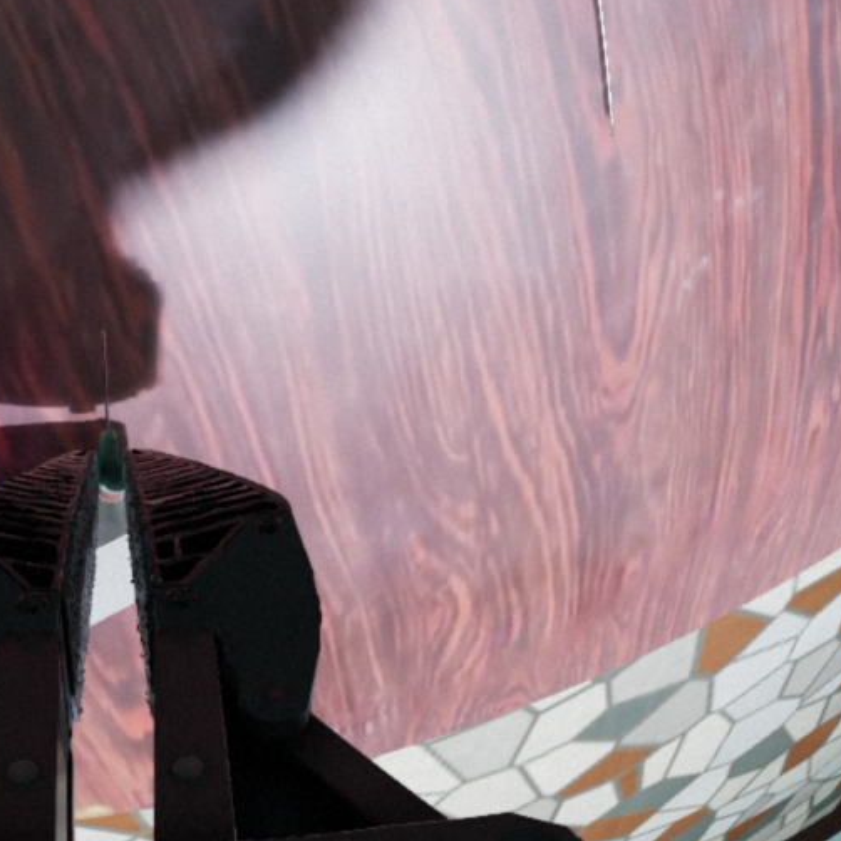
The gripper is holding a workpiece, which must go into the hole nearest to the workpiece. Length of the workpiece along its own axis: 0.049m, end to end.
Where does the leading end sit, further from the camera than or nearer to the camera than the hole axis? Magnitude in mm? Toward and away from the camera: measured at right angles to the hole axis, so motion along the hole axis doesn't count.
Further, 2.9 mm

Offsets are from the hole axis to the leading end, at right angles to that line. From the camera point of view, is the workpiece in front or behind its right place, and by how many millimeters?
Behind, 2.9 mm

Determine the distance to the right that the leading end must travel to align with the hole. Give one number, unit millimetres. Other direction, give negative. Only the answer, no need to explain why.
-0.9

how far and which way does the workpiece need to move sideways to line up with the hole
0.9 mm left

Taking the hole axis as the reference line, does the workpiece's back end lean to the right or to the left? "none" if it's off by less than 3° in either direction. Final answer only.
none

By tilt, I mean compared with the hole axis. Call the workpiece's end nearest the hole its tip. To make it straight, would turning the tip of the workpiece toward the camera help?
No
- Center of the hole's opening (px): [109, 508]
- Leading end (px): [112, 491]
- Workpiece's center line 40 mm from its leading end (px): [103, 365]
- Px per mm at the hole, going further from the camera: 3.4
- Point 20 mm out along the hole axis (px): [106, 454]
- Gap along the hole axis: 2.9 mm
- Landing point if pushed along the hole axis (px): [112, 498]
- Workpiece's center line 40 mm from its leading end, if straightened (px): [106, 369]
